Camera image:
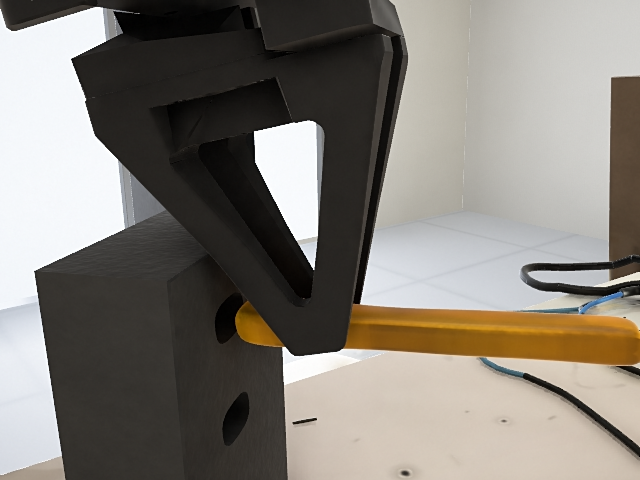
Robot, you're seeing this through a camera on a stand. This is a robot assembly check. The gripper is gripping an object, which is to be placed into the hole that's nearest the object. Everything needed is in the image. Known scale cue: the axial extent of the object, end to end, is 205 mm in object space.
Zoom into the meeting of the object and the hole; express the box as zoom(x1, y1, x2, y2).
zoom(100, 150, 430, 480)
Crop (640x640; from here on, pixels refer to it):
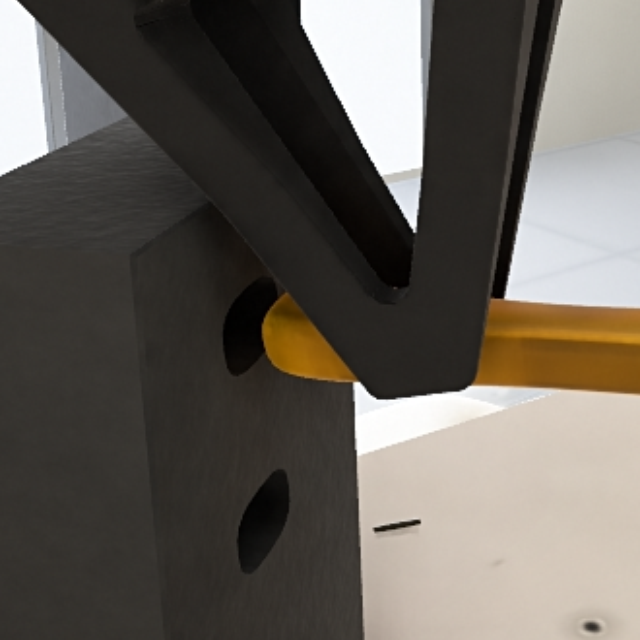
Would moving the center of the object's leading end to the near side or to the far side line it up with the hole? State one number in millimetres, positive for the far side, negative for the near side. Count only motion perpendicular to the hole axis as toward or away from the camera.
-0.5
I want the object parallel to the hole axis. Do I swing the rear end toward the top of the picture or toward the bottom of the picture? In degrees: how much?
down, 1°
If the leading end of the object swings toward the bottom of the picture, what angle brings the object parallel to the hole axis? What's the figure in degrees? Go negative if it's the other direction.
-1
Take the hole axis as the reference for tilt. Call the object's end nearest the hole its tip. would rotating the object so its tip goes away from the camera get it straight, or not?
yes
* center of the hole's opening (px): (252, 324)
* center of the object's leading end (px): (271, 325)
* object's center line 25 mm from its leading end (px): (441, 336)
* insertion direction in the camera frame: [-0.96, -0.05, 0.26]
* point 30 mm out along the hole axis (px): (454, 342)
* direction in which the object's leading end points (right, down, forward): [-0.98, -0.04, 0.21]
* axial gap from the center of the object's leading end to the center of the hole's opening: 2.7 mm
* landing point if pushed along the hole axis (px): (253, 323)
